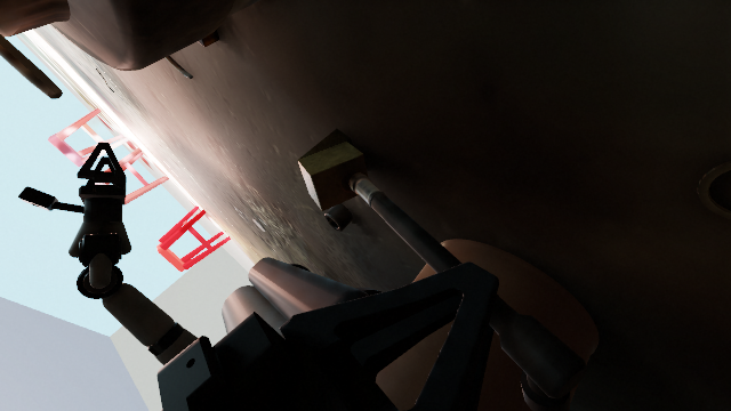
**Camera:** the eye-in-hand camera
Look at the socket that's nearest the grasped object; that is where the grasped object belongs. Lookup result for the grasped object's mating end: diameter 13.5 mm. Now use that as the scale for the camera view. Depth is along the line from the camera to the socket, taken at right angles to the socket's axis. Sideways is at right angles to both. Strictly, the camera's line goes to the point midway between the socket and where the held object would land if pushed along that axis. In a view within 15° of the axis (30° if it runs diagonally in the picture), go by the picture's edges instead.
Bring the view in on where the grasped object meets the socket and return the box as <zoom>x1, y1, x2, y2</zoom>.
<zoom>310, 130, 430, 250</zoom>
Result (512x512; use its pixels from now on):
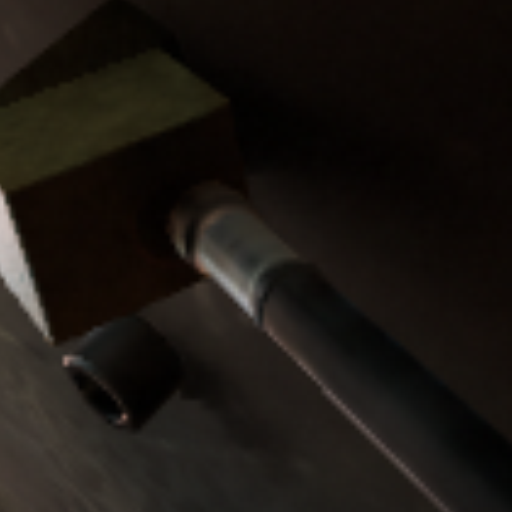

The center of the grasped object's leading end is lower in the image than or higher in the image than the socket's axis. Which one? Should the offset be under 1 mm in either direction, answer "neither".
higher

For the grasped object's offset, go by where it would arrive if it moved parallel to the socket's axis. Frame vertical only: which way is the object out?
Toward the top

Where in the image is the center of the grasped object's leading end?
(202, 216)

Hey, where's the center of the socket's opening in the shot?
(181, 217)

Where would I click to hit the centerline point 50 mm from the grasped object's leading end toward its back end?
(363, 368)

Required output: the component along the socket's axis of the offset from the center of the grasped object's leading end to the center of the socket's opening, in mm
1.8 mm

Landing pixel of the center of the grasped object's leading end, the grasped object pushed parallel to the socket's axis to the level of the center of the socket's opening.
(197, 212)

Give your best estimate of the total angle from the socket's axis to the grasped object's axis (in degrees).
0°
